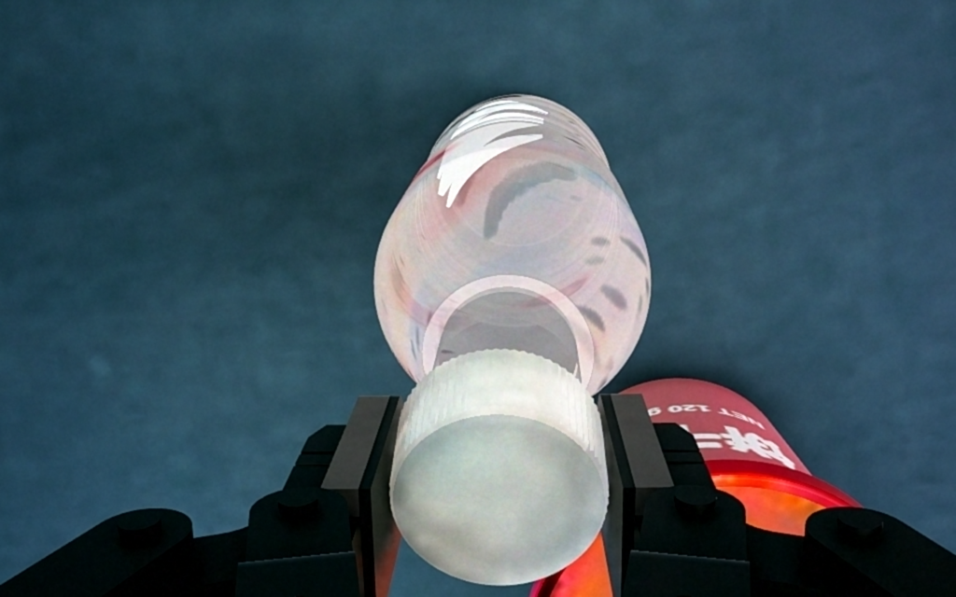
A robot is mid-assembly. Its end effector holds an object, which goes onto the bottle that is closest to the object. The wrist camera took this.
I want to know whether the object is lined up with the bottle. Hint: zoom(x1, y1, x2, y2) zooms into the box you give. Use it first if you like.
zoom(350, 180, 730, 560)
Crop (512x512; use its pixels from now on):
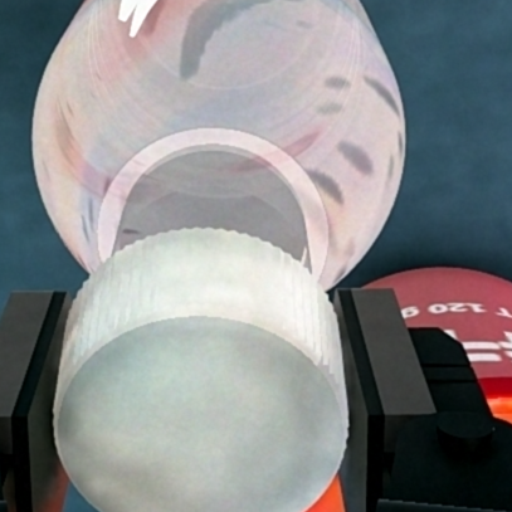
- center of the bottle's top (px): (212, 241)
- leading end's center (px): (202, 345)
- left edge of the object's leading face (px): (64, 338)
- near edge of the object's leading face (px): (209, 225)
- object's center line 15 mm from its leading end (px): (200, 422)
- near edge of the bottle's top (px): (219, 128)
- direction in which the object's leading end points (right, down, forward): [0.03, -0.45, 0.89]
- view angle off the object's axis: 34°
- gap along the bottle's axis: 28.7 mm
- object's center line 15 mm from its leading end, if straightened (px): (198, 400)
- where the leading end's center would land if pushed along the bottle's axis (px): (207, 263)

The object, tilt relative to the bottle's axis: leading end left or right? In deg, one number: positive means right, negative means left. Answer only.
-1

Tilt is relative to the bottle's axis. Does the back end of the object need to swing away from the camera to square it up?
No

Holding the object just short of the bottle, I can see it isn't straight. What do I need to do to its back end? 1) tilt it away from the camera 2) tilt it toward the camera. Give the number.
2

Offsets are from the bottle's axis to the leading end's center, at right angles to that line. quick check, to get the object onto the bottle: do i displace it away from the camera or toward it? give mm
toward the camera, 3.2 mm
